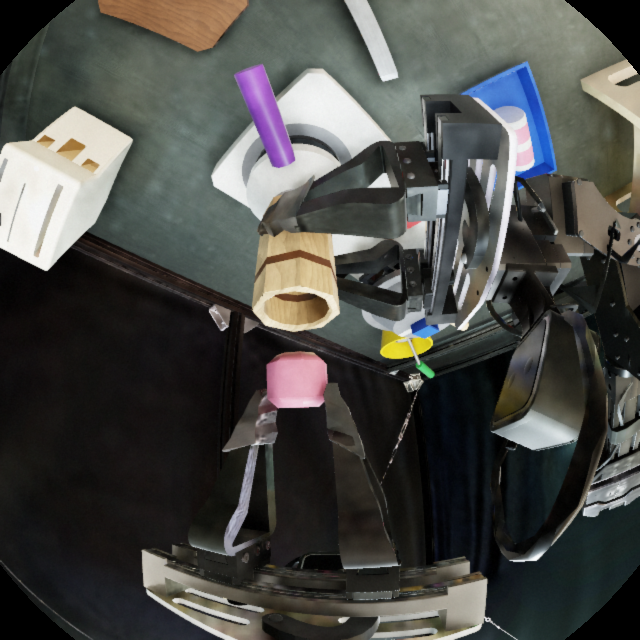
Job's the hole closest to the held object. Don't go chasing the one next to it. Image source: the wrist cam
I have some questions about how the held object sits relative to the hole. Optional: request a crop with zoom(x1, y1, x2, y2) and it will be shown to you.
zoom(210, 250, 400, 440)
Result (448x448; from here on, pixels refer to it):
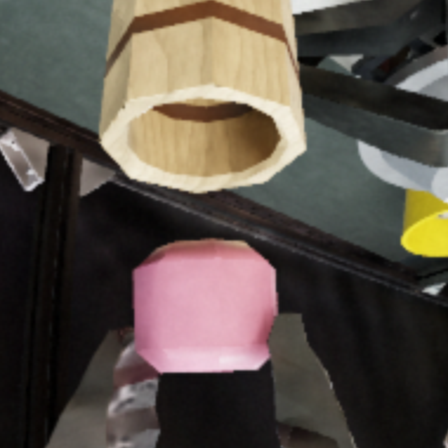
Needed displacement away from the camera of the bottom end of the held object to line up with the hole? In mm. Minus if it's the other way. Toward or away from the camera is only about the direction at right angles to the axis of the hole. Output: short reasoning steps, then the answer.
Leading end at (204, 248), hole at (203, 146)
Gap along the axis ≈ 22.6 mm
Pushed straight in, it lands at (203, 153)
Its miss has a component of 6.8 px away from the camera
Scale that way ≈ 2.34 px/mm
Offset = 6.8 / 2.34 = 2.9 mm
Answer: -2.9
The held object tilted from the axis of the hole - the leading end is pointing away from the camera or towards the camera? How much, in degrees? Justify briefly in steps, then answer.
If it were straight, the held object would be seen about 68° from end-on
It's seen about 79° from end-on
Its back end leans 79 - 68 = 11° away from the camera, so its leading end points towards the camera
Answer: 11° towards
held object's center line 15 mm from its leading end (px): (207, 321)
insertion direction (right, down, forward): [-0.05, -0.87, 0.49]
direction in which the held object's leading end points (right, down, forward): [-0.05, -0.95, 0.31]
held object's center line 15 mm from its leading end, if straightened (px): (205, 319)
